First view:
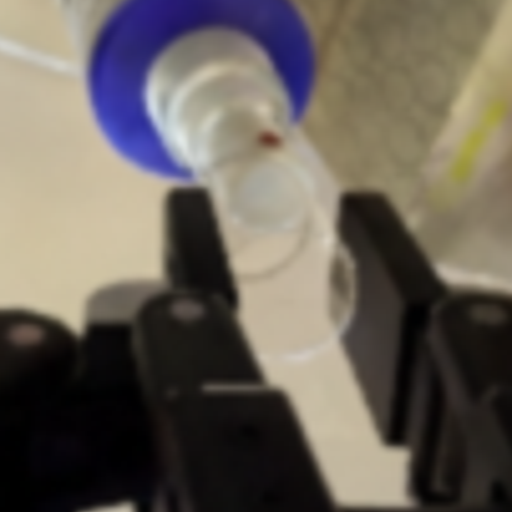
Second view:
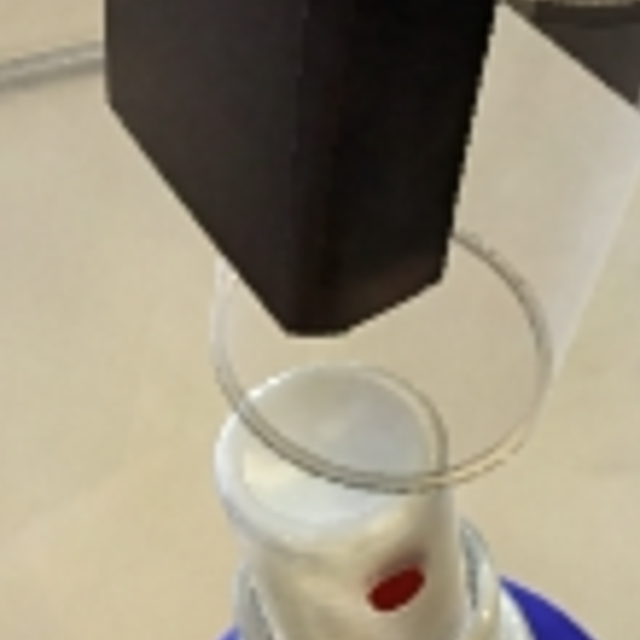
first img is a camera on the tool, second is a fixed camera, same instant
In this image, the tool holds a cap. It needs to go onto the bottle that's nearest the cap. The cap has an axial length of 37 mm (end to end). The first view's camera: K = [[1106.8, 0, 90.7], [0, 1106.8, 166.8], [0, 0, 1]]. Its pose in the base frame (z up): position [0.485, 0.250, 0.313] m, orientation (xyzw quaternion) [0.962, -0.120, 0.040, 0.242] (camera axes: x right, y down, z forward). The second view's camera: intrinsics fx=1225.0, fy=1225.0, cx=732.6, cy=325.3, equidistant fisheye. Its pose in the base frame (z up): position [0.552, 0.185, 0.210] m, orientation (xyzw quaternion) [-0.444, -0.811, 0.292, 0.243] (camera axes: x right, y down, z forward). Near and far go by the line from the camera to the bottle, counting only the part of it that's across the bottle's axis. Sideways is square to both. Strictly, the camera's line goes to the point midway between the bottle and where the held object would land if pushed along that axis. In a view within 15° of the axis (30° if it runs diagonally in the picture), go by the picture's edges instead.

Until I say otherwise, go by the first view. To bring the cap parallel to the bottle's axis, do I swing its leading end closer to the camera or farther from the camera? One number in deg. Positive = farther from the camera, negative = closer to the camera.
-14

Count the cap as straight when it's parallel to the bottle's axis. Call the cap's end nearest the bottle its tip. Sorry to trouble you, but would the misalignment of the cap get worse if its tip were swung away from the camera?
Yes

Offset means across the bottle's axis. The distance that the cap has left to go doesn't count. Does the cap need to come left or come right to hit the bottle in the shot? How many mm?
Right, 5.8 mm

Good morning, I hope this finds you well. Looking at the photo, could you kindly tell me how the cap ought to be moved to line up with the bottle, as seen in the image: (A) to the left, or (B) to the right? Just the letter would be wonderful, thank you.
B
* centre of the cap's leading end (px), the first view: (246, 218)
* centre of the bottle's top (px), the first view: (272, 196)
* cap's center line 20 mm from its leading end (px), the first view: (265, 255)
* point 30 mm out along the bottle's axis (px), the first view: (326, 289)
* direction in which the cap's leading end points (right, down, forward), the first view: [-0.02, -0.25, 0.97]
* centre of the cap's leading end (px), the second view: (383, 340)
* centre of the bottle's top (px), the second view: (329, 445)
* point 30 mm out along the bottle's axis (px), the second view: (271, 65)
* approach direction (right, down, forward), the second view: [-0.13, 0.69, 0.71]
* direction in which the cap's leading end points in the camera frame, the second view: [-0.37, 0.60, 0.71]
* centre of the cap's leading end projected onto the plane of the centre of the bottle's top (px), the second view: (389, 390)
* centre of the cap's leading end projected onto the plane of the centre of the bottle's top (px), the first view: (238, 204)

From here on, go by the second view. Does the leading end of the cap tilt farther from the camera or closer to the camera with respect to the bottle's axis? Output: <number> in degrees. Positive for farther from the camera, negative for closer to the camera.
8

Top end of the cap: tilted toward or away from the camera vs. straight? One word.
toward
